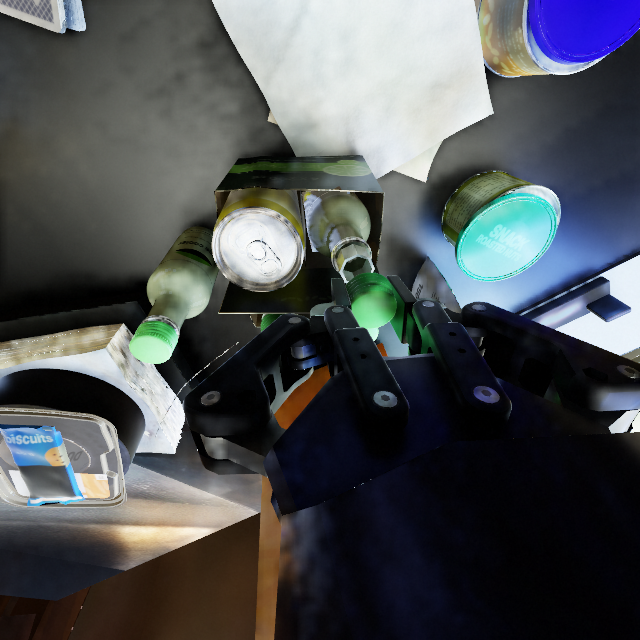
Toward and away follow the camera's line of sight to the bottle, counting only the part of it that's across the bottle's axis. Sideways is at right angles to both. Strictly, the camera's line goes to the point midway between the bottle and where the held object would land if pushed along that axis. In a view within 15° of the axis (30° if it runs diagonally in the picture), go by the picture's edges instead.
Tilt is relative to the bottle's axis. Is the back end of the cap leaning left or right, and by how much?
Left, 4°
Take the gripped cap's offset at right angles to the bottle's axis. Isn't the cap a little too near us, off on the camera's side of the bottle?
No
